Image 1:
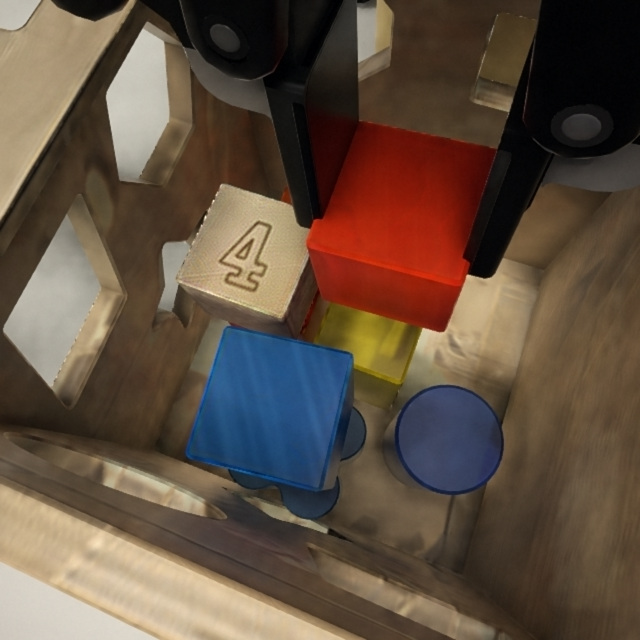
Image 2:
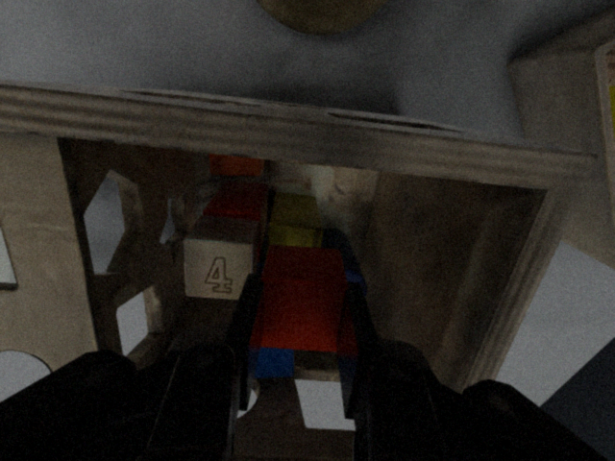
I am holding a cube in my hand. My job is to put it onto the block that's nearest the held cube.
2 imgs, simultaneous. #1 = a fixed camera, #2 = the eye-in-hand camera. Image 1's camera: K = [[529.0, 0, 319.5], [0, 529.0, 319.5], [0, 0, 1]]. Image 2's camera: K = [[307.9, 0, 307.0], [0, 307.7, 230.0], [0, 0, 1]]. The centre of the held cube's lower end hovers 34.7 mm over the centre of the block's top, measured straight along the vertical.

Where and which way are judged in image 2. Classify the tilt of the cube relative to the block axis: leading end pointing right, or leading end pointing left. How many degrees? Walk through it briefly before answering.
Leading end at (302, 276)
20 mm back along its center line: (301, 305)
If it were straight, that would be at (304, 306)
The difference has a component of 3.0 px left
At about 2.78 px/mm, that's 3.0 / 2.78 = 1.1 mm
Its tail end leans asin(1.1 / 20) = 3° that way, so its leading end points right
Answer: Right, 3°
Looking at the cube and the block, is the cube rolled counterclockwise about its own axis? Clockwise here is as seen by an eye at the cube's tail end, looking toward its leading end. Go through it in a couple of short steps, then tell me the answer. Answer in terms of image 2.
Across its leading end, its midline runs from (268, 274) to (336, 279)
Matched to the block, that would run from (268, 272) to (336, 280)
So it's rolled about 3° counterclockwise
Answer: Yes
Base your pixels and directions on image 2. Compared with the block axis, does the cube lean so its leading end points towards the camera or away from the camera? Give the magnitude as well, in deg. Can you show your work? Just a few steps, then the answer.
If it were straight, the cube would be seen about 32° from end-on
It's seen about 31° from end-on
Its tail end leans 32 - 31 = 1° towards the camera, so its leading end points away from the camera
Answer: Away, 1°
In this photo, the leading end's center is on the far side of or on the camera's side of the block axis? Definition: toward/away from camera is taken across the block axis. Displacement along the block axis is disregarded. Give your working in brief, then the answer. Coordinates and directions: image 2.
Image 2: leading end at (302, 276), block at (293, 250)
Image 1: leading end at (399, 260), block at (372, 323)
Let g be the gap along the axis, d the offset away from image 2's camera, and s the offset to the right in image 2
s ≈ 4.0 mm
In image 2 it looks 11.1 mm out along the axis: 0.46 g + 0.89 d - 0.02 s = 11.1
In image 1 it looks 14.9 mm out along the axis: 0.29 g - 0.95 d - 0.1 s = 14.9
Solving: g = 34.9 mm, d = -5.5 mm
Answer: Camera's side
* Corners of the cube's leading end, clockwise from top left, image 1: (358, 193), (476, 221), (444, 335), (320, 300)
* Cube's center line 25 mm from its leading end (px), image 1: (403, 202)
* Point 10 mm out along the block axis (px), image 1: (373, 312)
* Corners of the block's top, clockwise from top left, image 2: (269, 222), (323, 228), (316, 275), (264, 270)
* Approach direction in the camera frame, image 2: [-0.04, -0.40, 0.92]
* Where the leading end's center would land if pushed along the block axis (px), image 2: (300, 240)
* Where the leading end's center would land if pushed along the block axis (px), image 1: (389, 309)
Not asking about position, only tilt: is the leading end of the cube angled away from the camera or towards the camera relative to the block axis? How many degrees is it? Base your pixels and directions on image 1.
Towards, 1°
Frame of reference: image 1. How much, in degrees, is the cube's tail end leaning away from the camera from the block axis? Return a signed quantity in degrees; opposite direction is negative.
1
